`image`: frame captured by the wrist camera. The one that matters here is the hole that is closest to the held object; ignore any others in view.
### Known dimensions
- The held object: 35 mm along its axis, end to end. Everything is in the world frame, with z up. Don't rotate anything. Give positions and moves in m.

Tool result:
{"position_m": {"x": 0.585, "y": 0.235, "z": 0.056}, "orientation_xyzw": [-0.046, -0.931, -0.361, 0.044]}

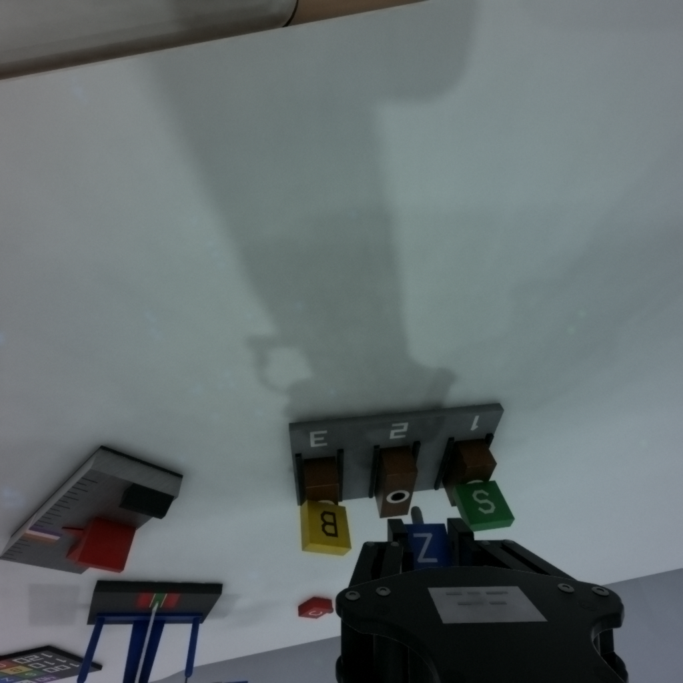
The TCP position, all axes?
{"x": 0.585, "y": 0.235, "z": 0.056}
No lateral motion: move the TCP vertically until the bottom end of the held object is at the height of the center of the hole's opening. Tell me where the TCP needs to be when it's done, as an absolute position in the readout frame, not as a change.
{"x": 0.585, "y": 0.235, "z": 0.043}
